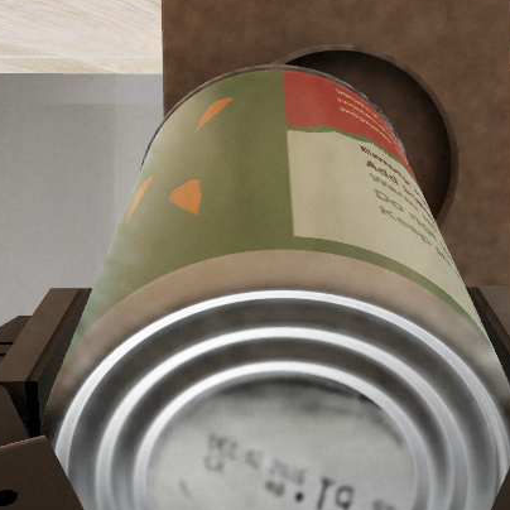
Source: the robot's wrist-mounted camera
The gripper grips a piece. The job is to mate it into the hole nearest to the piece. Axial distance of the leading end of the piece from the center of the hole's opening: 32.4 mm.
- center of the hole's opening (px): (335, 165)
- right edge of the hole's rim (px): (458, 165)
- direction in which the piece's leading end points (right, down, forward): [0.00, -0.33, 0.94]
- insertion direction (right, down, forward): [0.11, -0.03, 0.99]
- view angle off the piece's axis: 22 deg
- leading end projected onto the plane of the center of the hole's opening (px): (286, 188)
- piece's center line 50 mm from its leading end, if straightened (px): (250, 218)
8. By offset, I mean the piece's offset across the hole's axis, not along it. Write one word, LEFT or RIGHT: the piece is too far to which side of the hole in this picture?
LEFT
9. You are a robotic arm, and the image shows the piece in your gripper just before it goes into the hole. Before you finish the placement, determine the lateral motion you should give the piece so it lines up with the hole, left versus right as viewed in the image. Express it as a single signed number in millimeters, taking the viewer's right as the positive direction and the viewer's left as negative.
+13.9 mm
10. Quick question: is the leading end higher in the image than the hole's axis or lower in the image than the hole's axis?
lower
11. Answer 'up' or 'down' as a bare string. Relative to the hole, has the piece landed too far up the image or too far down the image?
down
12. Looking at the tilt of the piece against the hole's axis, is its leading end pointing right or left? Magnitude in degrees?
left, 6 deg
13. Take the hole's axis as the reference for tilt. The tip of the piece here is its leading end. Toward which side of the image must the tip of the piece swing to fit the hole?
Right
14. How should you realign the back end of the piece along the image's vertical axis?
Tilt it up
